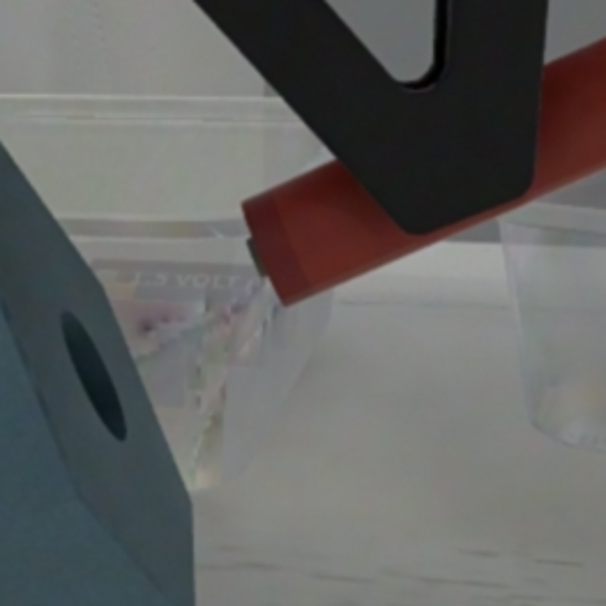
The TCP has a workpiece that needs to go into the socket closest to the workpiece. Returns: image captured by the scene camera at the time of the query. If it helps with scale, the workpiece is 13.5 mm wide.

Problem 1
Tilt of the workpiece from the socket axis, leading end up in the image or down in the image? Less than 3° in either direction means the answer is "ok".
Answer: ok
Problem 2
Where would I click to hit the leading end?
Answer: [254, 259]
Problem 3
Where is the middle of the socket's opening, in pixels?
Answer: [94, 375]
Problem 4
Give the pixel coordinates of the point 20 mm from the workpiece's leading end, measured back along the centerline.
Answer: [415, 187]
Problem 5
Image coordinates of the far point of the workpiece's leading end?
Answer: [258, 257]
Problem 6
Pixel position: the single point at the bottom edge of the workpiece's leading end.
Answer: [276, 312]
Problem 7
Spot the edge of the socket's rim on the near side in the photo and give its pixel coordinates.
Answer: [80, 382]
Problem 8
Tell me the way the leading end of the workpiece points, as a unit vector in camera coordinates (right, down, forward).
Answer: [-0.90, 0.37, 0.24]
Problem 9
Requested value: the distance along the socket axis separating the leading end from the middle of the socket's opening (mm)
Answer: 22.8
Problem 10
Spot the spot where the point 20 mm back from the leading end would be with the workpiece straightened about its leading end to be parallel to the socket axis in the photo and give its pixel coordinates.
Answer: [413, 184]
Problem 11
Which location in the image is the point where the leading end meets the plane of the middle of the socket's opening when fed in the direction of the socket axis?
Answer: [81, 339]
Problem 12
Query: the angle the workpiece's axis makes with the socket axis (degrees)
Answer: 1
